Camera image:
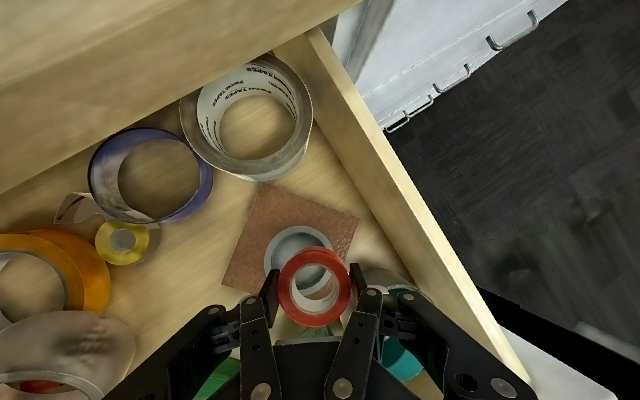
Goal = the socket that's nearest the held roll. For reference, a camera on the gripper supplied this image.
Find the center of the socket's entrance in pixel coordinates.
(299, 261)

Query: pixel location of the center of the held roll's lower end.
(315, 279)

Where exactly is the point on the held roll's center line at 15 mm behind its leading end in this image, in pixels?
(314, 286)

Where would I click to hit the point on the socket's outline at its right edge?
(327, 255)

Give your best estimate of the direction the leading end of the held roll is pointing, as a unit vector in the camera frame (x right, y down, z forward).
[0.02, 0.05, 1.00]

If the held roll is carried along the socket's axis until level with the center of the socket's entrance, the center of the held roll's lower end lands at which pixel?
(312, 267)

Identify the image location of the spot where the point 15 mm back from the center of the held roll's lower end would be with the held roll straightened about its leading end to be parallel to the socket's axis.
(316, 286)

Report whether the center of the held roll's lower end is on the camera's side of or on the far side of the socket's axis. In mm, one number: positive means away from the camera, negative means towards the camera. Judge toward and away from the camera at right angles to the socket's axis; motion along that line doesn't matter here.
8

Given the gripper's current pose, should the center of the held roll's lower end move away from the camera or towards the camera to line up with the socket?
towards

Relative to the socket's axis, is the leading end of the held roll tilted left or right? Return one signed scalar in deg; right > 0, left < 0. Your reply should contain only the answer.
7

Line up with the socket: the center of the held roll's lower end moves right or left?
left

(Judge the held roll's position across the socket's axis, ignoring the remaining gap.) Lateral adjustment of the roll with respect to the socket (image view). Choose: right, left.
Left
